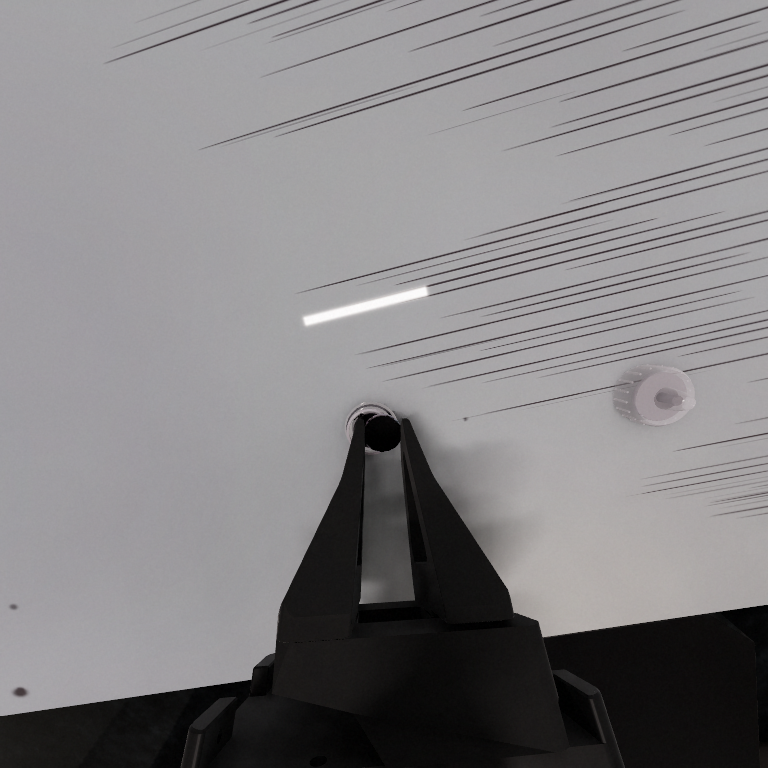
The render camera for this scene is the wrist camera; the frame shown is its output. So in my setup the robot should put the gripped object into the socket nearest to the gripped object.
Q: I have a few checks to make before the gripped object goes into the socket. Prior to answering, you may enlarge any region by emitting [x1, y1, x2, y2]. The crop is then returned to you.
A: [320, 380, 440, 500]
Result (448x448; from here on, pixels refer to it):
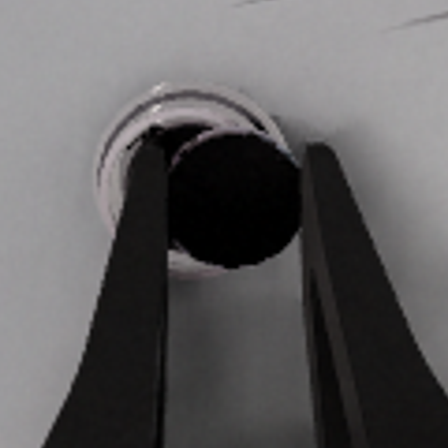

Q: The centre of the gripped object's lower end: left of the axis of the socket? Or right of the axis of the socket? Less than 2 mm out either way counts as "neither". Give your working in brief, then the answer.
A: Leading end at (232, 193), socket at (187, 194)
Gap along the axis ≈ 2.7 mm
Pushed straight in, it lands at (233, 187)
Its miss has a component of 43.2 px right
Scale that way ≈ 7.05 px/mm
Offset = 43.2 / 7.05 = 6.1 mm
=> right

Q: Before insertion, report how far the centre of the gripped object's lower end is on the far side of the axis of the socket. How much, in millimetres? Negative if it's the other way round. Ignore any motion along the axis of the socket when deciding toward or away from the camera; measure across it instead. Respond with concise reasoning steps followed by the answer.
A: Leading end at (232, 193), socket at (187, 194)
Gap along the axis ≈ 2.7 mm
Pushed straight in, it lands at (233, 187)
Its miss has a component of 17.2 px towards the camera
Scale that way ≈ 6.74 px/mm
Offset = 17.2 / 6.74 = 2.6 mm
=> -2.6

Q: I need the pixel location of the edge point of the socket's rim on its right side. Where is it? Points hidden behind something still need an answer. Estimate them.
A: (265, 211)

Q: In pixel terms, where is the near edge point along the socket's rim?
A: (203, 119)

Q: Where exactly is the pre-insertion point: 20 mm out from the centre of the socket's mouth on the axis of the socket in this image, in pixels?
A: (172, 248)

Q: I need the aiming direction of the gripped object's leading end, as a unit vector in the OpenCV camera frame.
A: [-0.06, -0.19, 0.98]

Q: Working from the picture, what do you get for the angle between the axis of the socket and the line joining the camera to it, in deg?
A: 20°
